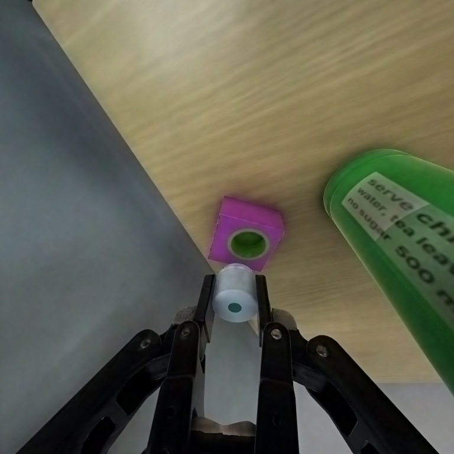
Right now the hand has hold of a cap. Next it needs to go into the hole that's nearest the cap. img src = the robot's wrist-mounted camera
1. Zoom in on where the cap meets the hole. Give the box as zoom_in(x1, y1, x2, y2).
zoom_in(140, 180, 290, 330)
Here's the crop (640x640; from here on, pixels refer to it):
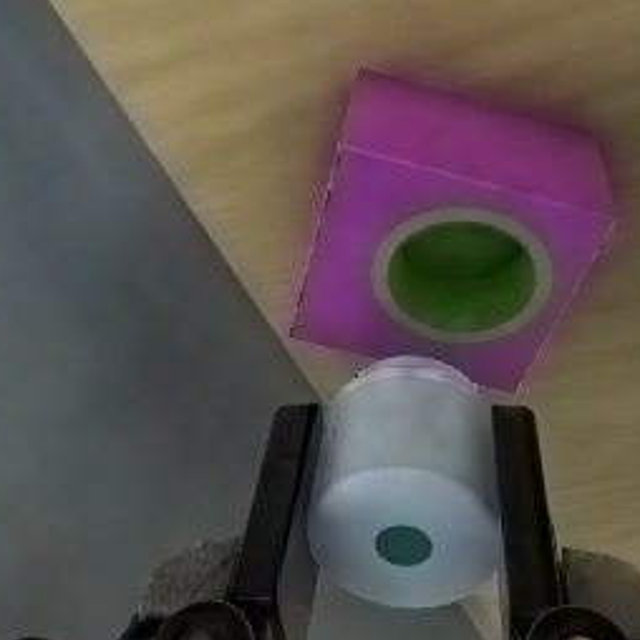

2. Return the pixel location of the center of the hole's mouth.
[460, 279]

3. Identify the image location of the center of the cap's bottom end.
[413, 411]

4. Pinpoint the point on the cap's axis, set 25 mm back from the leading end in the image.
[404, 525]

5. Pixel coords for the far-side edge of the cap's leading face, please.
[412, 464]

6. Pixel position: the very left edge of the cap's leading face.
[343, 407]

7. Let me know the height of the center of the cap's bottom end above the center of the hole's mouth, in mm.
32.4 mm

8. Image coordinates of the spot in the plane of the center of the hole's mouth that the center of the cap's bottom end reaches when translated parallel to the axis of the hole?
[421, 290]

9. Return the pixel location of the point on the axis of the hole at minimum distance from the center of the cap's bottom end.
[460, 402]

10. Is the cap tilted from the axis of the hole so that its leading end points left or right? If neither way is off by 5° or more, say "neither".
neither

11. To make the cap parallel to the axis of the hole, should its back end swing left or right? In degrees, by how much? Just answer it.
0°

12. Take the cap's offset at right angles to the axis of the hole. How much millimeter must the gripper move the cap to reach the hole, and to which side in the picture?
8.4 mm to the right

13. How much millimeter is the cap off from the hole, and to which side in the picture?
8.4 mm to the left

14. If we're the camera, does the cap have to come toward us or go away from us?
toward us

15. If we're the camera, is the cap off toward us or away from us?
away from us

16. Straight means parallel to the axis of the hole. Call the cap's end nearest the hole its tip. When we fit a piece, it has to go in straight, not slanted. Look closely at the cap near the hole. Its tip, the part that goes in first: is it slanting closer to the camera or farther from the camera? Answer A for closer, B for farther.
B

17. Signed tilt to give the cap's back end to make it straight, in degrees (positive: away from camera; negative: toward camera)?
+10°

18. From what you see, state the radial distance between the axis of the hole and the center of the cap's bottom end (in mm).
9.1 mm
